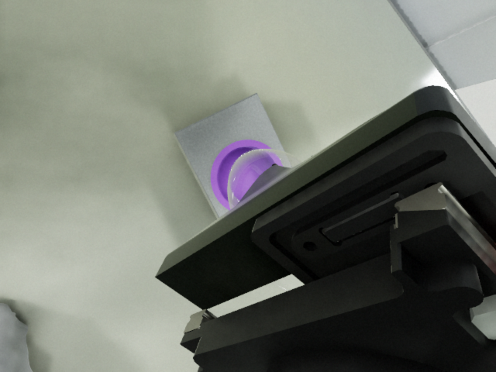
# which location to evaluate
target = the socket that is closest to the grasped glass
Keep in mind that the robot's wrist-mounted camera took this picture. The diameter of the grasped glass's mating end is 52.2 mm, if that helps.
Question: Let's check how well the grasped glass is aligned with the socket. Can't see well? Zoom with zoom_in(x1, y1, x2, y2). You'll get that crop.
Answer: zoom_in(200, 110, 320, 230)
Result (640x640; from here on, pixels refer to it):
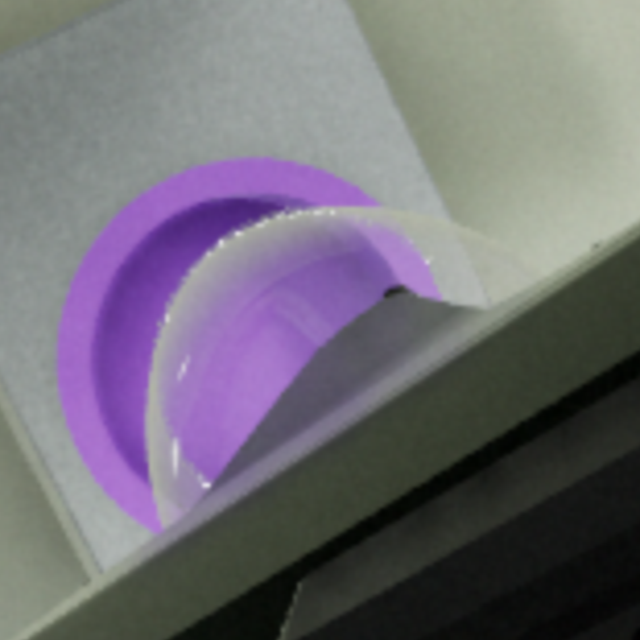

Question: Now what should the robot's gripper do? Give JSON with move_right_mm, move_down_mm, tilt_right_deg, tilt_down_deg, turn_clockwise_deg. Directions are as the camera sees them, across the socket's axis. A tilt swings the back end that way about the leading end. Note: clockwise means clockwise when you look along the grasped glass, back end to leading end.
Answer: {"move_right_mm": 0.0, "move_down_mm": 0.0, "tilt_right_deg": 2, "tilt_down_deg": -12, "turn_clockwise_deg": 0}
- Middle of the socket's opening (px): (257, 359)
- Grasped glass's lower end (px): (312, 367)
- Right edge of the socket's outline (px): (417, 358)
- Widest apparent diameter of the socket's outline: 333 px
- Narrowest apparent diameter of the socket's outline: 323 px
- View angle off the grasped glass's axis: 18°

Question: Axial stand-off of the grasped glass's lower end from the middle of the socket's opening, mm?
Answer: Unclear when looking along the axis: roughly 10 to 43 mm. A side view would help.
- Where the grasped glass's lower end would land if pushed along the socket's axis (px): (257, 359)
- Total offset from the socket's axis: 0 mm
